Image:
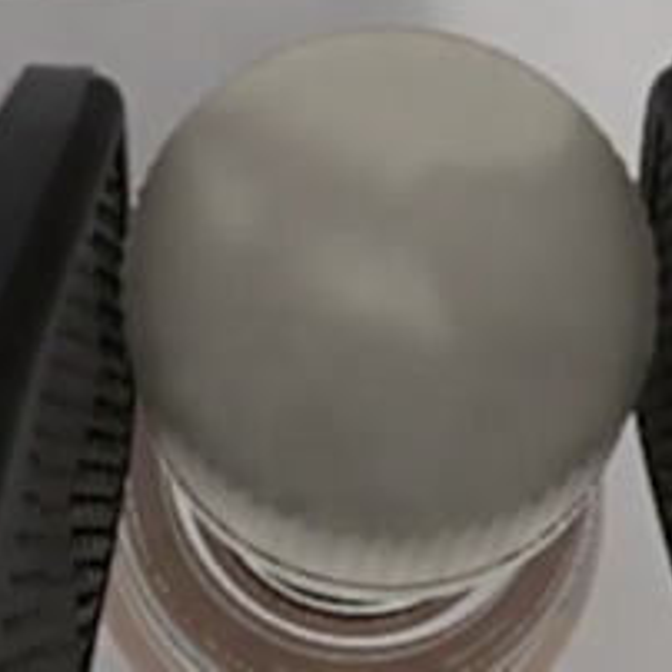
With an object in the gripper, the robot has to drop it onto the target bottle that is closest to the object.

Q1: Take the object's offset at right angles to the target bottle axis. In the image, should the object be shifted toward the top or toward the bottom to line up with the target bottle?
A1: Toward the bottom
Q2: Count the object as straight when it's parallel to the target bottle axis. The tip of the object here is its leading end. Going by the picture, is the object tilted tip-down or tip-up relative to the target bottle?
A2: tip-down
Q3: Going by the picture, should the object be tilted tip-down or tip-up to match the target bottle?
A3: tip-up
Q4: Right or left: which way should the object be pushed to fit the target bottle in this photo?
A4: It should be pushed to the left.
